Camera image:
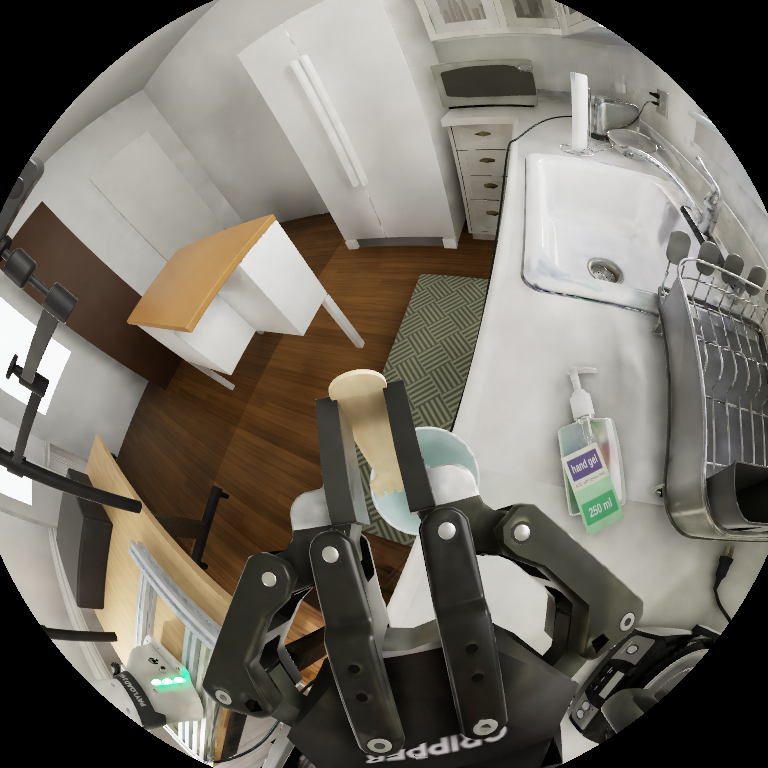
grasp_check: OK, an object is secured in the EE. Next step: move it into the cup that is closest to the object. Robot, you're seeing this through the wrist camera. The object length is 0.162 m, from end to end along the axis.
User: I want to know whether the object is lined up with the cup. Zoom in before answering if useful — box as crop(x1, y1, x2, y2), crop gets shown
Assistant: crop(250, 340, 530, 620)
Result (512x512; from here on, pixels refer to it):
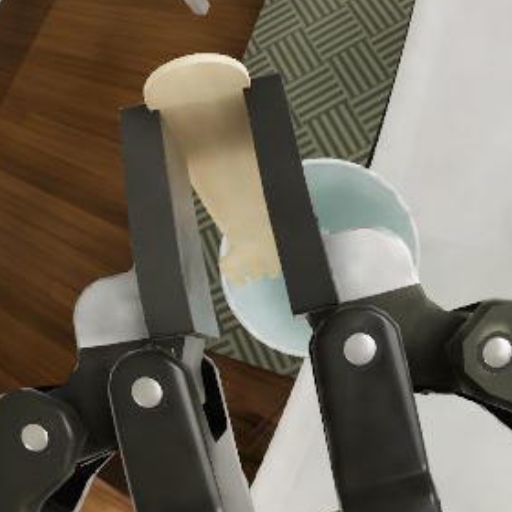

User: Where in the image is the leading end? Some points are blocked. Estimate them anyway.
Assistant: (266, 279)

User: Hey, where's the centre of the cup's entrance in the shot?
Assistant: (315, 255)

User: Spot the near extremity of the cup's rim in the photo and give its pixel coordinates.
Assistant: (405, 294)

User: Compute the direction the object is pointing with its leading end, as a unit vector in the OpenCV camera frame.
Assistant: [0.11, 0.54, 0.84]

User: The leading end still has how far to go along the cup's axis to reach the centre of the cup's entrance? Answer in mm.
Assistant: Can't tell exactly when looking along the axis: about 0 to 15 mm. A look from the side would help.

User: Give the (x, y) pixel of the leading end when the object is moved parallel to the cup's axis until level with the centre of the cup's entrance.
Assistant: (269, 280)

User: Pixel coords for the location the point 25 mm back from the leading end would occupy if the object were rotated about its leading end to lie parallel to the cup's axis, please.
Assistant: (247, 273)

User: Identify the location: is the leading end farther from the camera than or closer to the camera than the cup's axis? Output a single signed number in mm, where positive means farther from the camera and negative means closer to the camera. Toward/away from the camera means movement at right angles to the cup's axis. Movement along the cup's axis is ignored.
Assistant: 13.3

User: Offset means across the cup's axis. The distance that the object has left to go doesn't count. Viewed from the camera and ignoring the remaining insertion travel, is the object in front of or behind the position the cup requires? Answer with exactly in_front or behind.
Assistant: behind

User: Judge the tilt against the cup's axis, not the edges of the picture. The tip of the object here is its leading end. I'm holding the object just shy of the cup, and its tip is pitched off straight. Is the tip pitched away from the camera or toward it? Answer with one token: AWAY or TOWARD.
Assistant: AWAY

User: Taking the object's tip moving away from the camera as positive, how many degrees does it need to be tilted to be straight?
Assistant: -9°

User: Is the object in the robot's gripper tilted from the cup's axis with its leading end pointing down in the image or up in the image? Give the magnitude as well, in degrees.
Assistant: 10 degrees down

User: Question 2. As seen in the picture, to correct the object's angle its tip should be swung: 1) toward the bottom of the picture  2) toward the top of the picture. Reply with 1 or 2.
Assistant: 2
